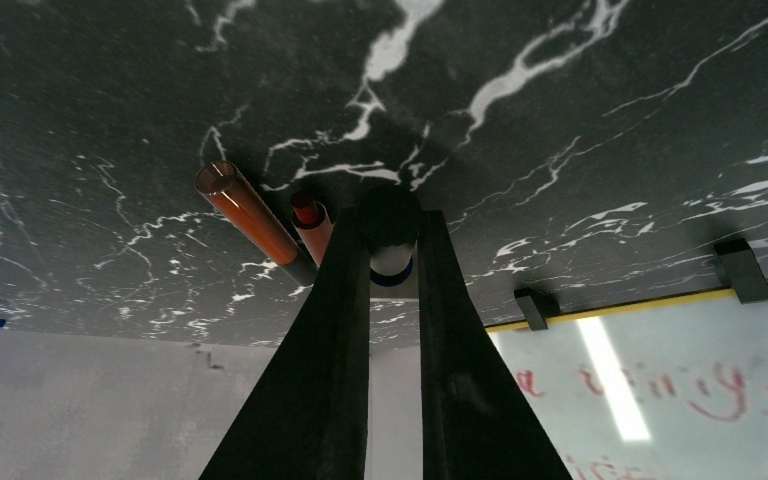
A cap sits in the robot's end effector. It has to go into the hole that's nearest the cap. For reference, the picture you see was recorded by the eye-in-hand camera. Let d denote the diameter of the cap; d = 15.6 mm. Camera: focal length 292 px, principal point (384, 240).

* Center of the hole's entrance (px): (387, 261)
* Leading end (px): (388, 254)
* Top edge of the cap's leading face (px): (388, 234)
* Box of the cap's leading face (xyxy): [366, 234, 410, 276]
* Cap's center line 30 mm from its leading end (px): (389, 227)
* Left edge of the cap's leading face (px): (366, 254)
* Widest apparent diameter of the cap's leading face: 43 px
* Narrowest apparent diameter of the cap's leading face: 42 px
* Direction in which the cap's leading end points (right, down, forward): [0.01, 0.29, 0.96]
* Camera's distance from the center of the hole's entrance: 12.1 cm
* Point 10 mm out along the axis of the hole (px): (388, 257)
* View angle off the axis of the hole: 10°

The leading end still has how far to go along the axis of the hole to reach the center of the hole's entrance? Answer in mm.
Can't tell exactly from nearly end-on: about 5 to 18 mm. A look from the side would settle it.
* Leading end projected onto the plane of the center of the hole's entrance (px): (387, 261)
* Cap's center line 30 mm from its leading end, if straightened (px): (390, 232)

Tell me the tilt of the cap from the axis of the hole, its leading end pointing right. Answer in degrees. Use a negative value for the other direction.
1

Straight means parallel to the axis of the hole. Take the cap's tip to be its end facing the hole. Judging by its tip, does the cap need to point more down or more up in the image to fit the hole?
up

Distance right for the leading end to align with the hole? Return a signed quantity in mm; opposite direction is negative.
0.1
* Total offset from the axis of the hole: 0.1 mm
